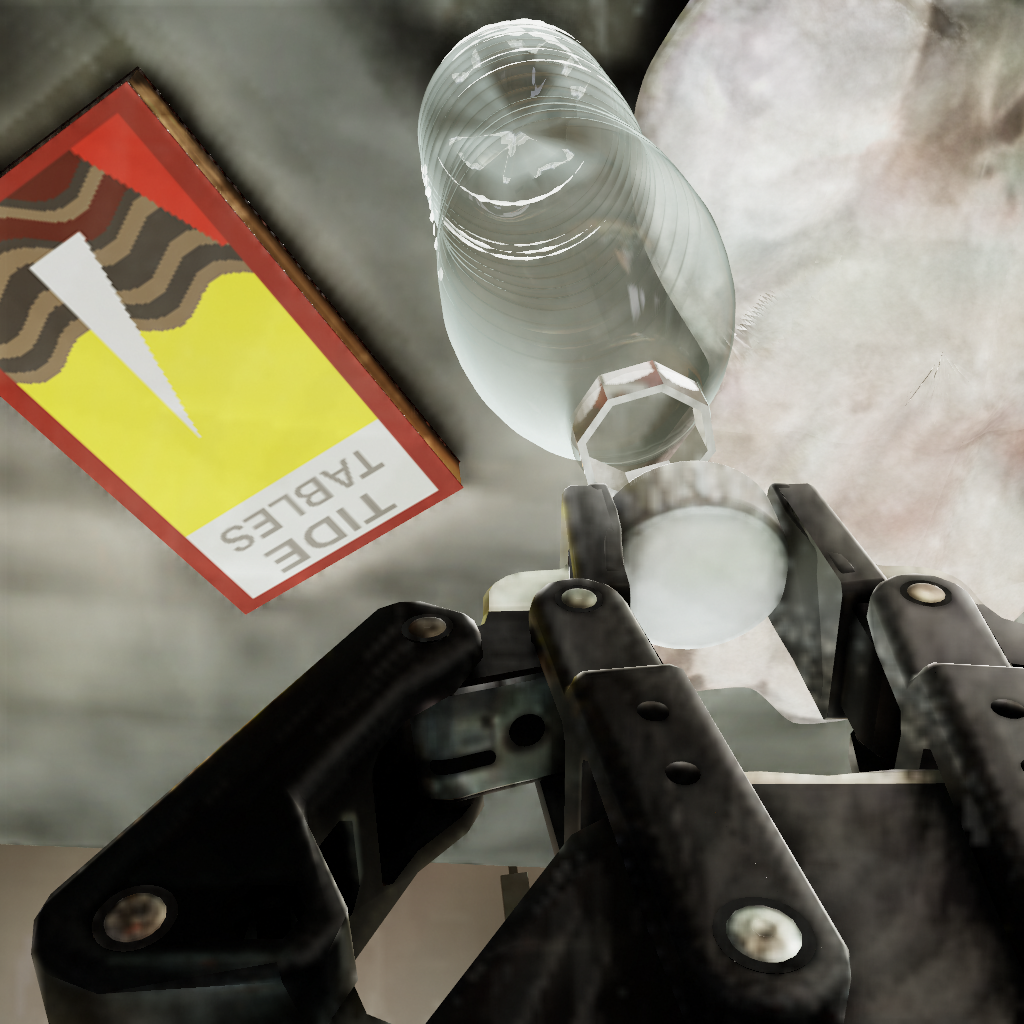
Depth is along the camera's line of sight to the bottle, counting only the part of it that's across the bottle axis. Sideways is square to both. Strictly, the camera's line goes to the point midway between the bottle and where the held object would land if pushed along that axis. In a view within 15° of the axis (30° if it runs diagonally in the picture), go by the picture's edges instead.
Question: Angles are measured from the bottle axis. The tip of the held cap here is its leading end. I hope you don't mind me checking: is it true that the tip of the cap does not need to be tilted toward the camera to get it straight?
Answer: No
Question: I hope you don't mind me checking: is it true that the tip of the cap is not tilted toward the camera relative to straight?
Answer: Yes
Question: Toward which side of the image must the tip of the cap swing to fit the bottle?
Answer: Left
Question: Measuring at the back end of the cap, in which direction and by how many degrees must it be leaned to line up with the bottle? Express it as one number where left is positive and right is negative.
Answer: -3°
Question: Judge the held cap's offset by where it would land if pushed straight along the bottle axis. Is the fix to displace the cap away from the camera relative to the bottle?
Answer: No
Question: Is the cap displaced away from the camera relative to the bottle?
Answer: Yes
